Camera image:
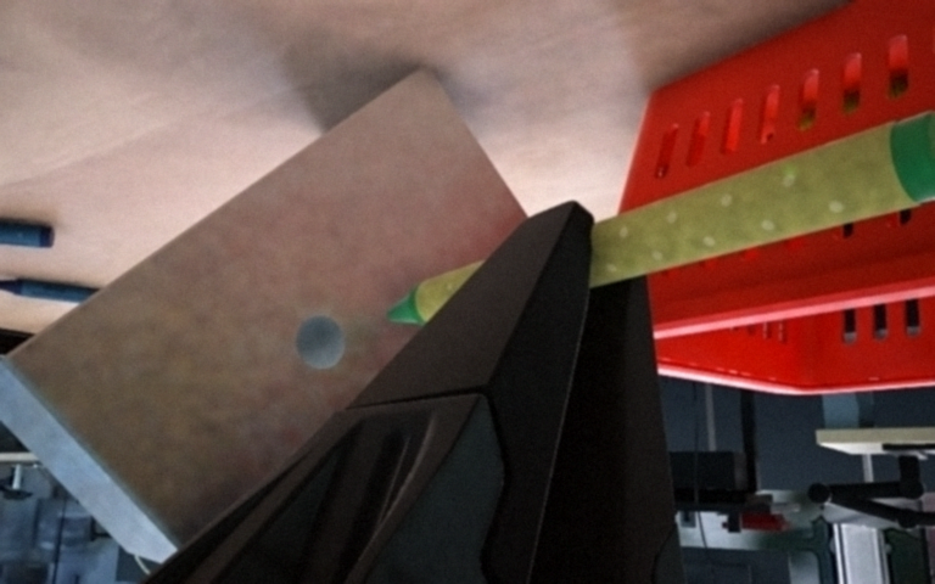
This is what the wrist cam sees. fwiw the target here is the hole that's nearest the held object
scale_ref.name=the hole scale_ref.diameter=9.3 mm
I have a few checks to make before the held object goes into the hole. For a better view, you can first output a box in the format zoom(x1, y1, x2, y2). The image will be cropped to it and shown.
zoom(260, 210, 490, 440)
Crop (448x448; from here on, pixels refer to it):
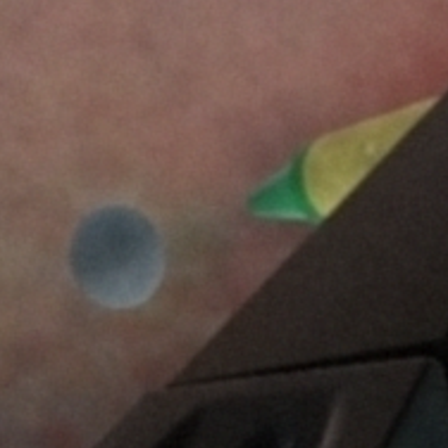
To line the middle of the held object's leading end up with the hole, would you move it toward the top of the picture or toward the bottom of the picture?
down
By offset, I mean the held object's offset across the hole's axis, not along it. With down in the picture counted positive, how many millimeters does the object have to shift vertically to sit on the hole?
0.9 mm
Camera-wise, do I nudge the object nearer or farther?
nearer
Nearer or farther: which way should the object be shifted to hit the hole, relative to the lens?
Nearer
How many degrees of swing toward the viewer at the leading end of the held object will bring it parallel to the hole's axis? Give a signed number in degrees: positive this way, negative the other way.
-1
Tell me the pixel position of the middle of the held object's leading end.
(255, 204)
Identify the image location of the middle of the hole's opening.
(118, 256)
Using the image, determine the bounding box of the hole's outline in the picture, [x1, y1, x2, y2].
[69, 205, 165, 308]
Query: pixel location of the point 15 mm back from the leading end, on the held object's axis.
(348, 176)
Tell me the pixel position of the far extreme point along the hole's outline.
(162, 242)
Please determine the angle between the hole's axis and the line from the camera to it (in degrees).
27°
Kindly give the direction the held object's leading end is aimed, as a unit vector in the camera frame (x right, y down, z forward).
[-0.61, 0.18, 0.77]
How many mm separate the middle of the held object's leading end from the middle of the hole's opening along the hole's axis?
3.6 mm
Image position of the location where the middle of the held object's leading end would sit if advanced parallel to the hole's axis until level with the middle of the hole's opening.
(235, 210)
